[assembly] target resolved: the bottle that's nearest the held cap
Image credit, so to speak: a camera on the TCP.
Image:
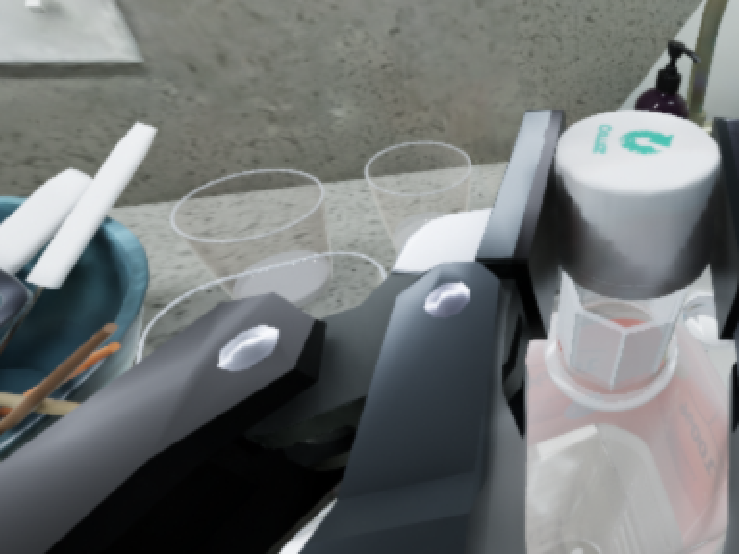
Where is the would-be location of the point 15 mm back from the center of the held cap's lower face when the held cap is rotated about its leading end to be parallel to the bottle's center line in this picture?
(648, 183)
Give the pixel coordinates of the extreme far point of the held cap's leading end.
(646, 194)
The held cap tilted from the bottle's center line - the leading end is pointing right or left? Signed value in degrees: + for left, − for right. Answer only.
-8
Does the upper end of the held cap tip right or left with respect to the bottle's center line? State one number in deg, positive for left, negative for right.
+8
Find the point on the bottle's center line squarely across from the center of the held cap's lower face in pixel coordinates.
(634, 251)
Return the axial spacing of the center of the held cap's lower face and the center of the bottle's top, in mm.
8.5
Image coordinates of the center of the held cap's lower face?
(635, 240)
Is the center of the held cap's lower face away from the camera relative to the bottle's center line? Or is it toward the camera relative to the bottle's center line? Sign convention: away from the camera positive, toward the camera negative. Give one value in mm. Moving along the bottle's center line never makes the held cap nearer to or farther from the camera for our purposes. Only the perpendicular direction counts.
+3.3
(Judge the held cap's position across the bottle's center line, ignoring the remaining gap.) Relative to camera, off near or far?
Far
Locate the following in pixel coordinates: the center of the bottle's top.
(628, 279)
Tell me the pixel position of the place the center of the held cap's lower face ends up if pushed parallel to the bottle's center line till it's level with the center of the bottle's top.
(629, 268)
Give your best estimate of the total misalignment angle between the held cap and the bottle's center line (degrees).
8
